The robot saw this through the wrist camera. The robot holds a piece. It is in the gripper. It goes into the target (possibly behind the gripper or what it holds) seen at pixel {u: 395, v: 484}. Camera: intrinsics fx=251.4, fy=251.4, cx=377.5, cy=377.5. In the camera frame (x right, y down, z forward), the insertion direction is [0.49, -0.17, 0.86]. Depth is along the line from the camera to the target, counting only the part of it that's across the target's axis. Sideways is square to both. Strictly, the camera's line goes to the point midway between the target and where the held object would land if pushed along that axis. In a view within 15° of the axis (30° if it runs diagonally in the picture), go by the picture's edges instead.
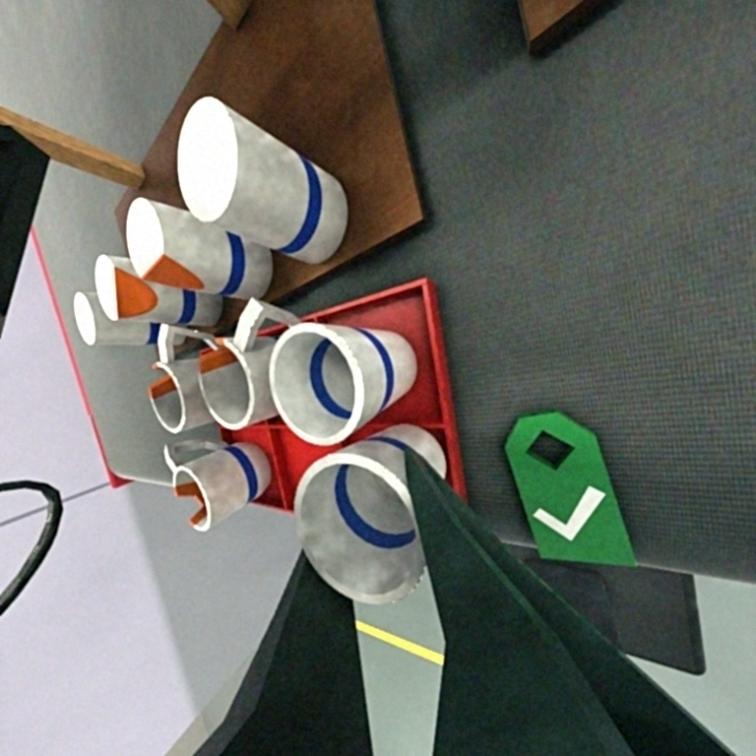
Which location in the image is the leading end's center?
[407, 461]
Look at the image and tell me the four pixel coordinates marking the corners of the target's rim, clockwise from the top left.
[338, 428], [444, 428], [463, 552], [358, 526]
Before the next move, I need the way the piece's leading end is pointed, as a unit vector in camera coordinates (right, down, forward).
[0.39, -0.04, 0.92]
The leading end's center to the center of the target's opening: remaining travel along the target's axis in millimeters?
5.5 mm
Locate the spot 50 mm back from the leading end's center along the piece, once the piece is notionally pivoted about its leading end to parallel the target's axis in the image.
[360, 516]
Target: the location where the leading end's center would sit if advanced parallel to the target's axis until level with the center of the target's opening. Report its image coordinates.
[411, 457]
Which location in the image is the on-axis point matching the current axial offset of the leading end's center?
[391, 489]
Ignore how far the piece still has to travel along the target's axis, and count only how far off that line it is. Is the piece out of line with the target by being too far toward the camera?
Yes
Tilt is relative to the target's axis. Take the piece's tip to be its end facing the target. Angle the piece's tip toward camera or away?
toward
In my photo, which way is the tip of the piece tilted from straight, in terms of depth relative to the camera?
Away from the camera
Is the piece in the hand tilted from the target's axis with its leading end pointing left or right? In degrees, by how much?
Left, 1°
